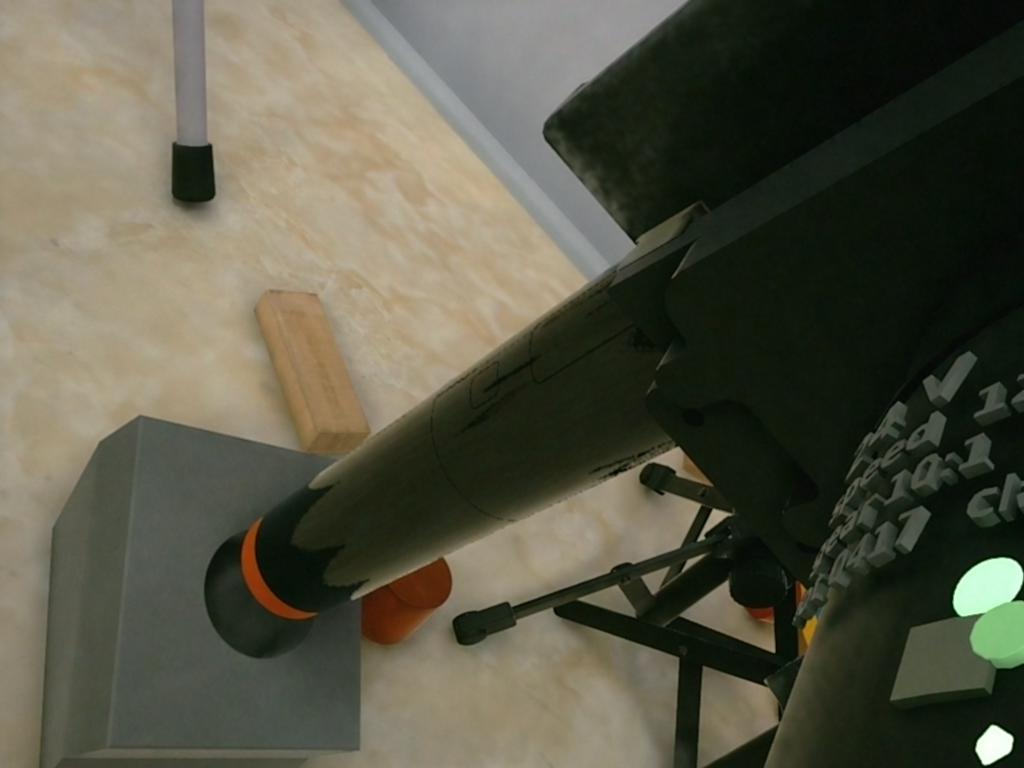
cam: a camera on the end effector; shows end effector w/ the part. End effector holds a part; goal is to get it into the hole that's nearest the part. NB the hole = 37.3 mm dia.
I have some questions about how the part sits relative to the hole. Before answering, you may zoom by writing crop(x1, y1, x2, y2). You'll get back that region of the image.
crop(100, 208, 660, 768)
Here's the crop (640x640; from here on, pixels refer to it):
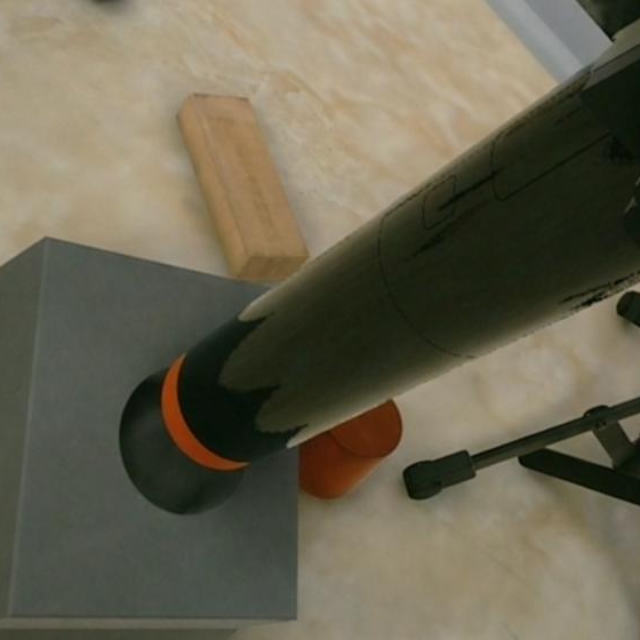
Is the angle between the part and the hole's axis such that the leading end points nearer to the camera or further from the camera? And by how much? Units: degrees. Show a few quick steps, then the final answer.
Leading end at x=217, y=407
50 mm back along its center line: x=332, y=340
If it were straight, that would be at x=342, y=361
The difference has a component of 2.3 px nearer to the camera
At about 3.5 px/mm, that's 2.3 / 3.5 = 0.7 mm
Its tail end leans asin(0.7 / 50) = 1° that way, so its leading end points further from the camera
So: further, 1°
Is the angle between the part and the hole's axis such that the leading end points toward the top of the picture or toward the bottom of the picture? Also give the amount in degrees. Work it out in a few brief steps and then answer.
Leading end at x=217, y=407
50 mm back along its center line: x=332, y=340
If it were straight, that would be at x=342, y=361
The difference has a component of 23.3 px toward the top of the picture
At about 4.57 px/mm, that's 23.3 / 4.57 = 5.1 mm
Its tail end leans asin(5.1 / 50) = 6° that way, so its leading end points toward the bottom of the picture
So: down, 6°
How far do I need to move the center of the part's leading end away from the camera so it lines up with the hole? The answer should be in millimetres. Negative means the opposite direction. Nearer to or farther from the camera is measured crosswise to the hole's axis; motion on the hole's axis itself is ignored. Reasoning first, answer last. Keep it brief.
Leading end at x=217, y=407, hole at x=187, y=439
Gap along the axis ≈ 12.1 mm
Pushed straight in, it lands at x=191, y=417
Its miss has a component of 11.3 px further from the camera
Scale that way ≈ 3.46 px/mm
Offset = 11.3 / 3.46 = 3.3 mm
So: -3.3
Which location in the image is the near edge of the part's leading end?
x=164, y=426
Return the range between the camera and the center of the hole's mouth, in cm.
30.6 cm
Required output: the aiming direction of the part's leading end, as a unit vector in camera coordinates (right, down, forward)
[-0.64, 0.41, 0.65]
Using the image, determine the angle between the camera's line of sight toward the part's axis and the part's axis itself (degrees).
34°
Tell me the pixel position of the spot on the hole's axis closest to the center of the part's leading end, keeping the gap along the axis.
x=213, y=430
